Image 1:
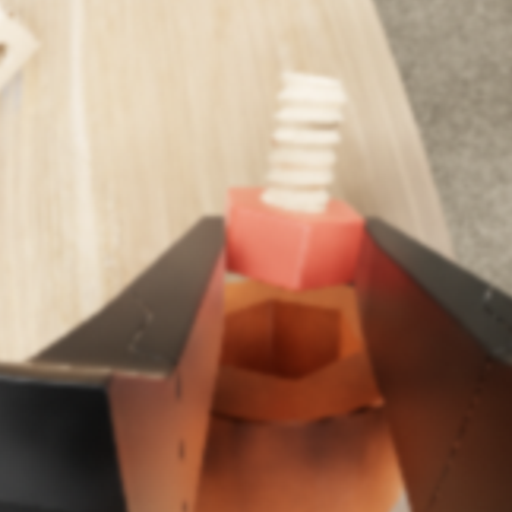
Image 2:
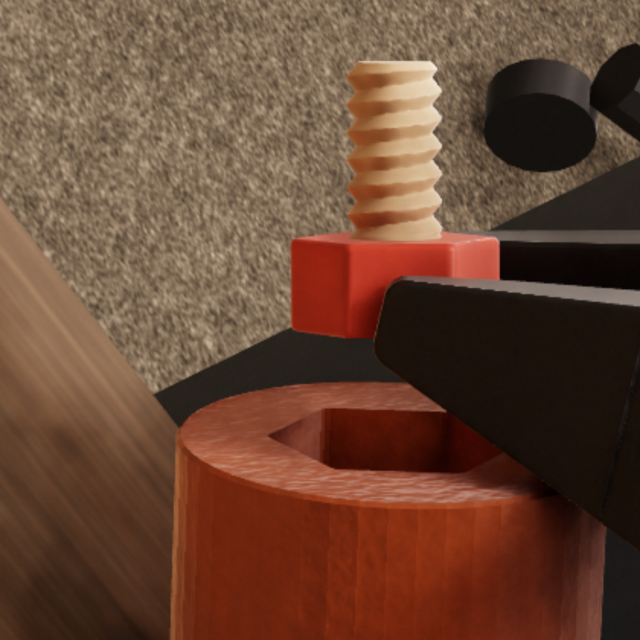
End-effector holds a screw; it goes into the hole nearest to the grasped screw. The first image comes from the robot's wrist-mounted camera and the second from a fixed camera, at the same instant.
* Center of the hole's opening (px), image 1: (281, 334)
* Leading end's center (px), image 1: (283, 265)
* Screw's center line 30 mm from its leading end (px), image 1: (310, 105)
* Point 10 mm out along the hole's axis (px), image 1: (282, 288)
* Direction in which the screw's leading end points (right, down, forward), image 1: [-0.14, 0.98, 0.16]
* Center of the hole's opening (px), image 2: (392, 440)
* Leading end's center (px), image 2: (395, 330)
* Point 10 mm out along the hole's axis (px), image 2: (395, 366)
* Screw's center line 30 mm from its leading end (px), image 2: (393, 101)
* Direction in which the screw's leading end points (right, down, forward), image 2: [0.01, 1.00, 0.02]
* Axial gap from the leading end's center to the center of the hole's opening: 15 mm
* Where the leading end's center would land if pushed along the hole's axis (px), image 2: (390, 439)
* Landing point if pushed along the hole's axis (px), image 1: (282, 334)
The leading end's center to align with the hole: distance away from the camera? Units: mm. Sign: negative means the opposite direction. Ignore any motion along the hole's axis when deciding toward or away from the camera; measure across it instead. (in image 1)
0
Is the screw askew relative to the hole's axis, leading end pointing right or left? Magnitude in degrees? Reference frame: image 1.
Left, 10 degrees
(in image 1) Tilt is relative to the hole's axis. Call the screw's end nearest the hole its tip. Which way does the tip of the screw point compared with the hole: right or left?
Left
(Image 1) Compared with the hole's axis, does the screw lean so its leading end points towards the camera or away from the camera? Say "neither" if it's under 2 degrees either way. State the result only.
Towards
